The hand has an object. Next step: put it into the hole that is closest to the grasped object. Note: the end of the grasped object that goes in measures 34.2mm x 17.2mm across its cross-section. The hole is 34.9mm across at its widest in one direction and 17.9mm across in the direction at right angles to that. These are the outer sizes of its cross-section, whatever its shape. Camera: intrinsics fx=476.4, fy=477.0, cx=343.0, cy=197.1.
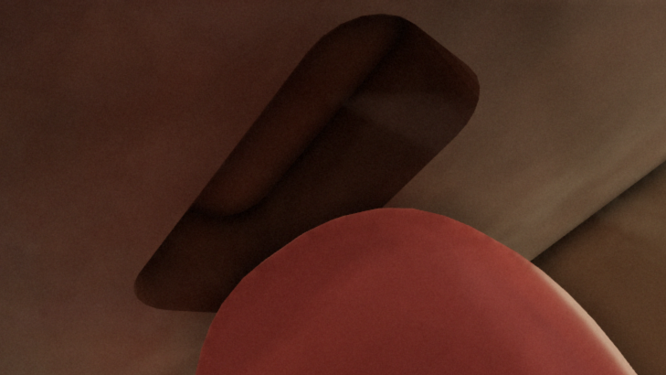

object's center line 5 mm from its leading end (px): (342, 302)
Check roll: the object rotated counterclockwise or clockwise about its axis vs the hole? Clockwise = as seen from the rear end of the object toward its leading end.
clockwise
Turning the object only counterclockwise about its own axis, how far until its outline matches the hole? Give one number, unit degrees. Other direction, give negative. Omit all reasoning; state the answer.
10
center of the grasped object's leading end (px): (322, 255)
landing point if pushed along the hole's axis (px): (315, 238)
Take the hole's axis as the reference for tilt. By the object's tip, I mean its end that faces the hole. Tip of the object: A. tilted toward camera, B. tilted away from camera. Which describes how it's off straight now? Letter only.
A
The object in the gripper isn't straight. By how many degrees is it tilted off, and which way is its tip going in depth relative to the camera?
9°, tip toward the camera
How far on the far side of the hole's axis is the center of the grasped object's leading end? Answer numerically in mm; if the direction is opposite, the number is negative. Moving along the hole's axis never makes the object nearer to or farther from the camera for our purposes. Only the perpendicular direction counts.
6
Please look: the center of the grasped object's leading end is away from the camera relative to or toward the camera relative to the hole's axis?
away
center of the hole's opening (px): (301, 203)
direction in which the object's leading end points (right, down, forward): [-0.38, -0.81, 0.45]
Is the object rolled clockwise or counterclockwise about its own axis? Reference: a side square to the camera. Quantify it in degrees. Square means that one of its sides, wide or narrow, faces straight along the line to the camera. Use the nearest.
counterclockwise, 28 degrees
